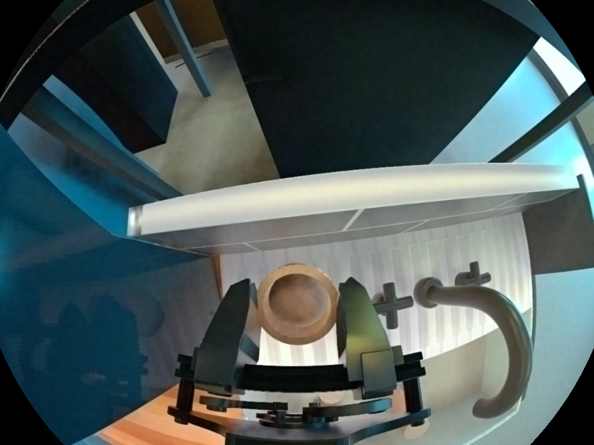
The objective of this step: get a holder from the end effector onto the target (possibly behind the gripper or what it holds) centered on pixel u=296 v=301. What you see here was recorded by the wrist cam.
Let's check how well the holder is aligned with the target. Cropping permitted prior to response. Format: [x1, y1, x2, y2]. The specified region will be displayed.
[260, 240, 370, 350]
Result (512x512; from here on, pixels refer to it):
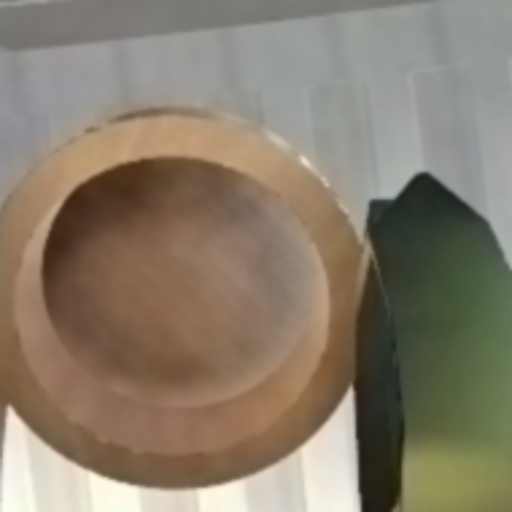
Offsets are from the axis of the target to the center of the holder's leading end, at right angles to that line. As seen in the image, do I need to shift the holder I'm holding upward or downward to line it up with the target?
downward
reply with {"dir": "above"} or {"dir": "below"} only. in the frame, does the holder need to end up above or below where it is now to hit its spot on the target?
{"dir": "below"}
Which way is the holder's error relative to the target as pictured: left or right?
Right
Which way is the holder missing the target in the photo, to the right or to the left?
It's missing it to the right.
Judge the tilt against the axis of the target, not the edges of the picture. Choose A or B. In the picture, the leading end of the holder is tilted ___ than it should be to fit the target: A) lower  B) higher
B
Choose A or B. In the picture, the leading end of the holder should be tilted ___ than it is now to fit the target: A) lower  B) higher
A
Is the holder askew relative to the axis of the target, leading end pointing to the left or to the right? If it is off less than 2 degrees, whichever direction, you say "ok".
ok
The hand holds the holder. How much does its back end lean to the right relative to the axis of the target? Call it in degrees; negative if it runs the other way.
0
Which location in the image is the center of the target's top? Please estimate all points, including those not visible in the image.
[171, 286]
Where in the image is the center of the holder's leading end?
[178, 278]
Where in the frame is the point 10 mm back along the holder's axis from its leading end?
[173, 299]
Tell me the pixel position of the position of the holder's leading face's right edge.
[353, 276]
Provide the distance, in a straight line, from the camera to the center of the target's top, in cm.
12.7 cm
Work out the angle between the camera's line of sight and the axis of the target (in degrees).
8
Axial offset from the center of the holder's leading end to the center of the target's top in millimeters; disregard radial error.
Can't tell exactly from nearly end-on: probably 0 to 8 mm. A look from the side would settle it.
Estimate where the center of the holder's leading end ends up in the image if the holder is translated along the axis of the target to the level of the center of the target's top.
[179, 274]
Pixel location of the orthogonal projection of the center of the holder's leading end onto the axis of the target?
[169, 291]
